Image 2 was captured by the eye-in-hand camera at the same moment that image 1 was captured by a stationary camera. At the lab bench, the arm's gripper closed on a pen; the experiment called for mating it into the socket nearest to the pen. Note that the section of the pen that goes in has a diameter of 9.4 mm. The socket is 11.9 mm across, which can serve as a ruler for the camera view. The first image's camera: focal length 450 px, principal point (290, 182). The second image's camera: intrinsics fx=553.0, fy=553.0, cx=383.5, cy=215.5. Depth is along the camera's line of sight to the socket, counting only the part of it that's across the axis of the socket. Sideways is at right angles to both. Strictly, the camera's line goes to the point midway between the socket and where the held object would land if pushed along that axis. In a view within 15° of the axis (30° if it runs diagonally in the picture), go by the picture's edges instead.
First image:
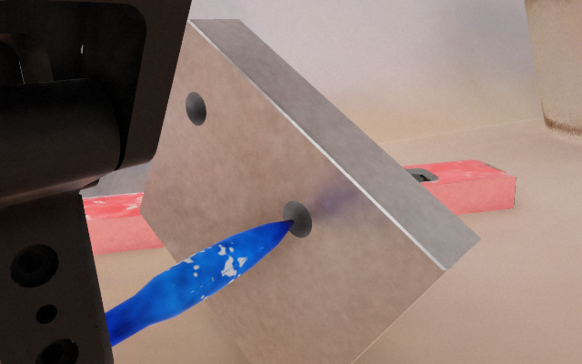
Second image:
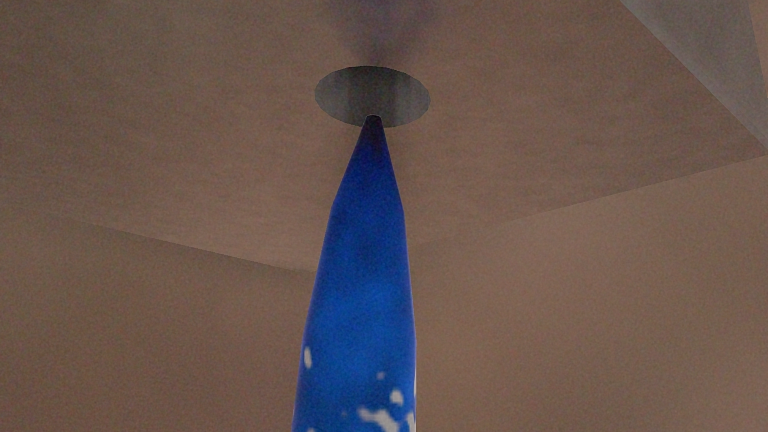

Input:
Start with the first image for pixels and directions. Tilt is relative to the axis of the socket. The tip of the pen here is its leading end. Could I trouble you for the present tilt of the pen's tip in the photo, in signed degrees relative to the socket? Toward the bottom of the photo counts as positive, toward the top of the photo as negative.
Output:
-3°
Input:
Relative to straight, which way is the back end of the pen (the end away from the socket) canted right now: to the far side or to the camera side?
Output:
Far side
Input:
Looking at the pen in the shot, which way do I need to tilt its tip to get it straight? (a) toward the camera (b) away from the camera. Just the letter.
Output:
b
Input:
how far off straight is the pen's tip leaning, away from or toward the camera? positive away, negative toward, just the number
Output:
-2°
